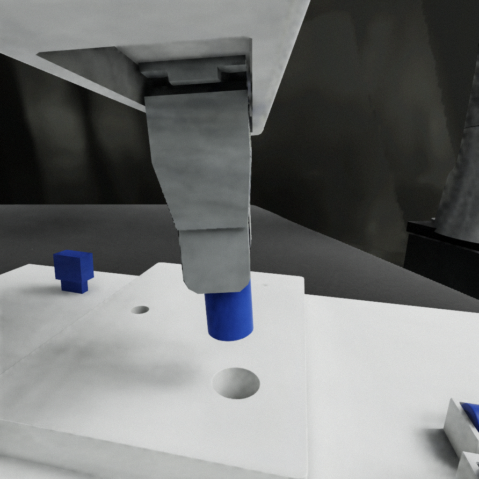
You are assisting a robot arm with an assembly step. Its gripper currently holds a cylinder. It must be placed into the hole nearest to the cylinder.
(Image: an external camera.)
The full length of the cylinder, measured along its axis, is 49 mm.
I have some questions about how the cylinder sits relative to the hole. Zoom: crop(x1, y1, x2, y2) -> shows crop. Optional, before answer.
crop(150, 260, 320, 430)
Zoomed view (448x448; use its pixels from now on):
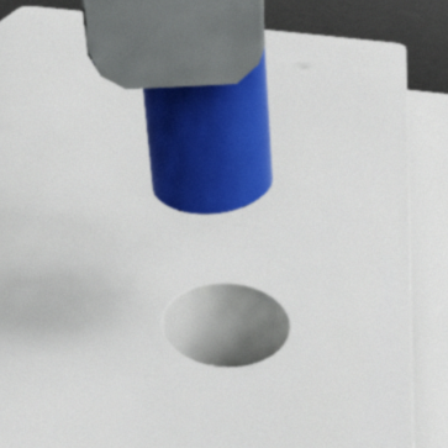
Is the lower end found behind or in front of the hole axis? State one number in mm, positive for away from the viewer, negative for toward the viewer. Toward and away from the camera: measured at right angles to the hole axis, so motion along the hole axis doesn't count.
2.5
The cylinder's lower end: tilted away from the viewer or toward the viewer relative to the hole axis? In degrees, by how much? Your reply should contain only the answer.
0°
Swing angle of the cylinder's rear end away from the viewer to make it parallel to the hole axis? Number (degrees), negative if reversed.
0
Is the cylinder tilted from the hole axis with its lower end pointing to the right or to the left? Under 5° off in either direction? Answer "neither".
right
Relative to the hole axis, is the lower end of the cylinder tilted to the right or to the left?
right
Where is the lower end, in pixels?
[212, 184]
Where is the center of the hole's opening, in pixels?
[226, 321]
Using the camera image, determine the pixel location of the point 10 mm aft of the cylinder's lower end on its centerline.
[207, 113]
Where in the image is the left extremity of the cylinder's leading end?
[153, 187]
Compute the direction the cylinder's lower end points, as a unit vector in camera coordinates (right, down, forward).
[0.06, 0.97, 0.24]
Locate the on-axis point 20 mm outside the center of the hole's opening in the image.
[232, 186]
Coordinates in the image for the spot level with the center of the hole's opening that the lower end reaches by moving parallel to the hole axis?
[208, 308]
